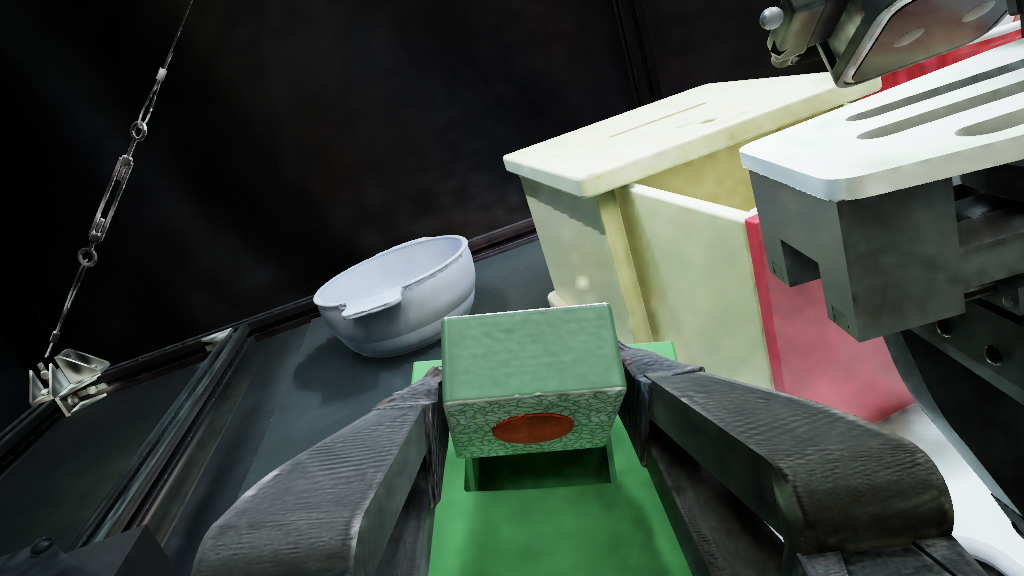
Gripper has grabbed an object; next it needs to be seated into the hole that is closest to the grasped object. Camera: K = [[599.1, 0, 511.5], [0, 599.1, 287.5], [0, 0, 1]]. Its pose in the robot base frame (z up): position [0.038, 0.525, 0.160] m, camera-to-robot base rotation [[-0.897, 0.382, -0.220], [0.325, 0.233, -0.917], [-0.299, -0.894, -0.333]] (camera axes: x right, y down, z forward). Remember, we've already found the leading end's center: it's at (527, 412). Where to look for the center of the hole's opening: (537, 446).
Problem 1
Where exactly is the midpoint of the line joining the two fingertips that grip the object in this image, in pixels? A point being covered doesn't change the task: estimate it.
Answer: (524, 367)

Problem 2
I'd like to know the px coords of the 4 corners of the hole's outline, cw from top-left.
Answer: (466, 414), (606, 403), (617, 483), (463, 493)

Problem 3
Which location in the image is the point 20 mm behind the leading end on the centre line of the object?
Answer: (527, 382)

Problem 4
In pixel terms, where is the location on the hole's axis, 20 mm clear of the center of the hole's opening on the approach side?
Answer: (531, 406)

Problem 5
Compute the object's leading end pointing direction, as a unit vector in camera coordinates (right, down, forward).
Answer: [0.02, 0.52, 0.85]

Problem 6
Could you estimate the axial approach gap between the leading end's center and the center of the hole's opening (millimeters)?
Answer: 9

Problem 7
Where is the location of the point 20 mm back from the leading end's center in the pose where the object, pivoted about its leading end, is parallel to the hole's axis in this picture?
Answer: (519, 367)

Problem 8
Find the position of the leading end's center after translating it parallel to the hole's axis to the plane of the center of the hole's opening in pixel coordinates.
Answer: (530, 430)

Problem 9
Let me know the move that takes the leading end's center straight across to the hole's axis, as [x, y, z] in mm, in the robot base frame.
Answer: [0.4, 4.6, -2.5]

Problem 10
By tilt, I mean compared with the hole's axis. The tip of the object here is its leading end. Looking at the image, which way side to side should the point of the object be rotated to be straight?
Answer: Right

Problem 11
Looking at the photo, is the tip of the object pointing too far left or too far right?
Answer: It's pointing too far left.

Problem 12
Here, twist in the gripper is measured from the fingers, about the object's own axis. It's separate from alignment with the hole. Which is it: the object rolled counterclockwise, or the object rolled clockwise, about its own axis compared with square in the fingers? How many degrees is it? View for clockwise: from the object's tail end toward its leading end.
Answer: 1° clockwise

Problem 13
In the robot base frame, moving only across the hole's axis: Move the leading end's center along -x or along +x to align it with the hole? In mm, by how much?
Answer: 0 mm

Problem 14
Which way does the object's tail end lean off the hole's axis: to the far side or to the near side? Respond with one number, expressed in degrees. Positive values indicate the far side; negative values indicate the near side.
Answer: -12

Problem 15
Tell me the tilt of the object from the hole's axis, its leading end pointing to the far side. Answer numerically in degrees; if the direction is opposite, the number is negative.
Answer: +12

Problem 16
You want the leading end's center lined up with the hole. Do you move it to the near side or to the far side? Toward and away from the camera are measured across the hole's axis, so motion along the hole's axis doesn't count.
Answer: near side

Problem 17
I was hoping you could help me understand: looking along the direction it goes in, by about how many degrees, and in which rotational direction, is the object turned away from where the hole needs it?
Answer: 3° counterclockwise

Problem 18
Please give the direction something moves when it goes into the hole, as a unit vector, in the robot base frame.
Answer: [0.00, -0.47, -0.88]

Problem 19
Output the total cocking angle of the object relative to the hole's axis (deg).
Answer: 12
